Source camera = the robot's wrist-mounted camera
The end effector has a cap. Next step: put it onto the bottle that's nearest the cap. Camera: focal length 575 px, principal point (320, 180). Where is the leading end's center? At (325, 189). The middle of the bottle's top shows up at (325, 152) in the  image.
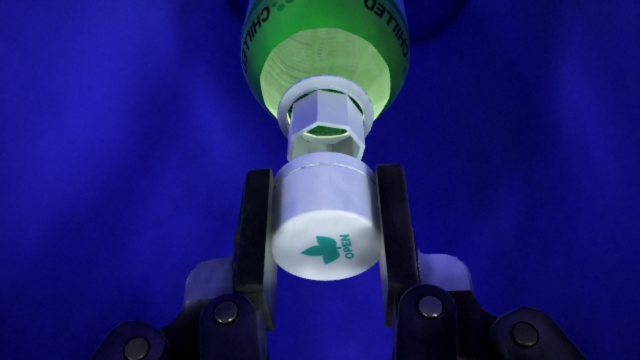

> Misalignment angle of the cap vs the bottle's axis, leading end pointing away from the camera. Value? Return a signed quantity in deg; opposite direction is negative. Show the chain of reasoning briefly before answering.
If it were straight, the cap would be seen about 43° from end-on
It's seen about 48° from end-on
Its back end leans 48 - 43 = 5° away from the camera, so its leading end points towards the camera
Answer: -5

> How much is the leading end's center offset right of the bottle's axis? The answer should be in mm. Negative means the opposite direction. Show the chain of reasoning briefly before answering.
Leading end at (325, 189), bottle at (325, 152)
Gap along the axis ≈ 21.2 mm
Pushed straight on, it lands at (324, 141)
Its miss has a component of 0.8 px left
Scale that way ≈ 3.25 px/mm
Offset = 0.8 / 3.25 = 0.2 mm
Answer: -0.2

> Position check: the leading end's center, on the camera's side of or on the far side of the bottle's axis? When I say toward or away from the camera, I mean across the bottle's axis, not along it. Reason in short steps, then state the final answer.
Leading end at (325, 189), bottle at (325, 152)
Gap along the axis ≈ 21.2 mm
Pushed straight on, it lands at (324, 141)
Its miss has a component of 11.1 px towards the camera
Scale that way ≈ 2.53 px/mm
Offset = 11.1 / 2.53 = 4.4 mm
Answer: camera's side

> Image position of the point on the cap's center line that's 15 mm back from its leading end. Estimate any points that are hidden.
(326, 232)

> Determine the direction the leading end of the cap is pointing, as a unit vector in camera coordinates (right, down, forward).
[-0.02, -0.73, 0.69]

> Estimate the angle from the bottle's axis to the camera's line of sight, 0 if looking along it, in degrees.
39

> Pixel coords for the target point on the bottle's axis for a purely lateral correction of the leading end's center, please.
(326, 200)

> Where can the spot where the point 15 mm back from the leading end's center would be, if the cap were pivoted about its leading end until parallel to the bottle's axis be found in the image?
(325, 229)

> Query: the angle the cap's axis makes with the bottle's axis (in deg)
5
